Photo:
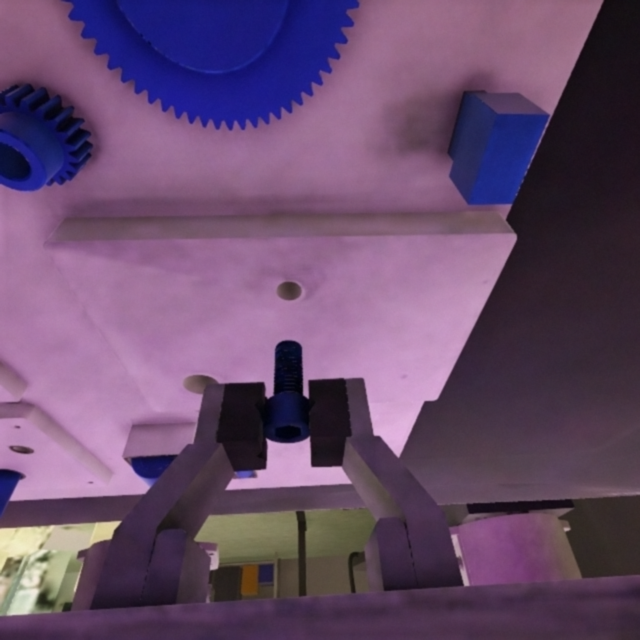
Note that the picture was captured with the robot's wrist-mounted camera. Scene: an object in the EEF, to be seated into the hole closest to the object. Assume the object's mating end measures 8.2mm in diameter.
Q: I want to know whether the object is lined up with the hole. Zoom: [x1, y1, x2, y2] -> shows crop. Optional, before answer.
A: [160, 240, 400, 480]
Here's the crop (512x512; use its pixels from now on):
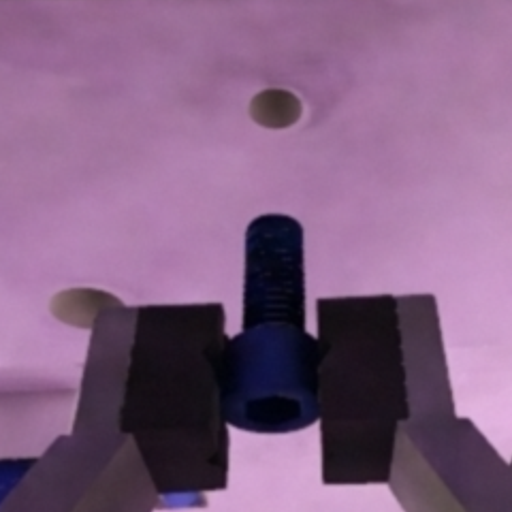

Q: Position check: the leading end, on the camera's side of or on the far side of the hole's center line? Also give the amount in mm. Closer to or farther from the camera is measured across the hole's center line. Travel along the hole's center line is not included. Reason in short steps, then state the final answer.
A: Leading end at [274, 229], hole at [275, 109]
Gap along the axis ≈ 27.1 mm
Pushed straight in, it lands at [275, 102]
Its miss has a component of 7.4 px towards the camera
Scale that way ≈ 4.42 px/mm
Offset = 7.4 / 4.42 = 1.7 mm
=> Camera's side, 1.7 mm

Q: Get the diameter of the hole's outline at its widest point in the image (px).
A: 53 px

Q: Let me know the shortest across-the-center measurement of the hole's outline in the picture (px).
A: 39 px

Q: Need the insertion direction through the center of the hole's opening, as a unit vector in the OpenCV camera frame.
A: [-0.05, -0.73, 0.68]

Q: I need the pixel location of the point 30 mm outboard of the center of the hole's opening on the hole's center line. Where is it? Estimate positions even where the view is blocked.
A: [274, 253]

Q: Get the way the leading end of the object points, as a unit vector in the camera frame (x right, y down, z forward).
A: [-0.05, -0.71, 0.70]

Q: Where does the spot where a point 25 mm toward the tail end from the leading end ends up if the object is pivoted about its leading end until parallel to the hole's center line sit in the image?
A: [272, 393]

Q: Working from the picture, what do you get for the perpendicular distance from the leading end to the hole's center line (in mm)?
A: 1.7 mm
